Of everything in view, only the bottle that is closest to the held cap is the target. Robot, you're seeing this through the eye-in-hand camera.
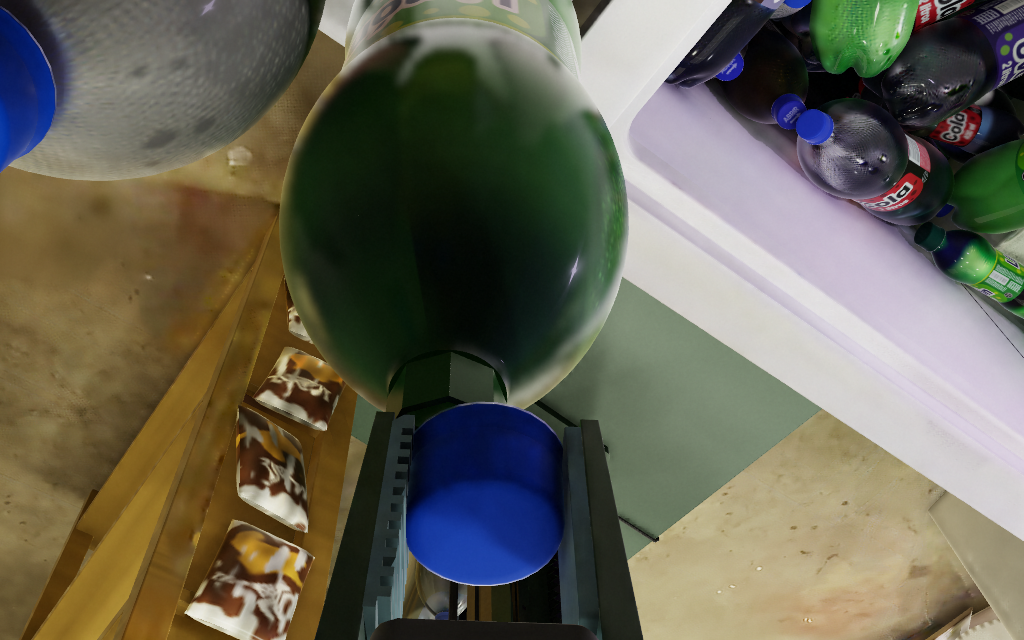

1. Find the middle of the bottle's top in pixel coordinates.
(445, 446)

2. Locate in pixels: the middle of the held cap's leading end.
(485, 464)

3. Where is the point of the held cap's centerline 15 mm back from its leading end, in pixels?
(483, 521)

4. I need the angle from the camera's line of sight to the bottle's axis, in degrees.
40 degrees

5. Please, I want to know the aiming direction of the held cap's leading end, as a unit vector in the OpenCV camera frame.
[-0.01, -0.56, 0.83]

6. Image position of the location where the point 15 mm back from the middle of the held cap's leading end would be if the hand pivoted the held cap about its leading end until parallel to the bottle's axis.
(485, 520)

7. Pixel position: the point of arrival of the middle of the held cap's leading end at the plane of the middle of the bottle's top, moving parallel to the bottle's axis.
(485, 445)

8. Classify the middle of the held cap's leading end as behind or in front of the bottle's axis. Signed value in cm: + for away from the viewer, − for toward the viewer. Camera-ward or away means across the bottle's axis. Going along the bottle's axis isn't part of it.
-0.06

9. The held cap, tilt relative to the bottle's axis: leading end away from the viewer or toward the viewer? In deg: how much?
Toward, 1 degree

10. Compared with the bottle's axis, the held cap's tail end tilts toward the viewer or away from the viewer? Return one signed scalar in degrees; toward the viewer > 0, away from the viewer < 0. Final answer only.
-1

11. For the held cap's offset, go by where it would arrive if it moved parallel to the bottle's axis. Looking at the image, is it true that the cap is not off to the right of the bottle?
No

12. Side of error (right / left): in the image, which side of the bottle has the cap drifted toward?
Right
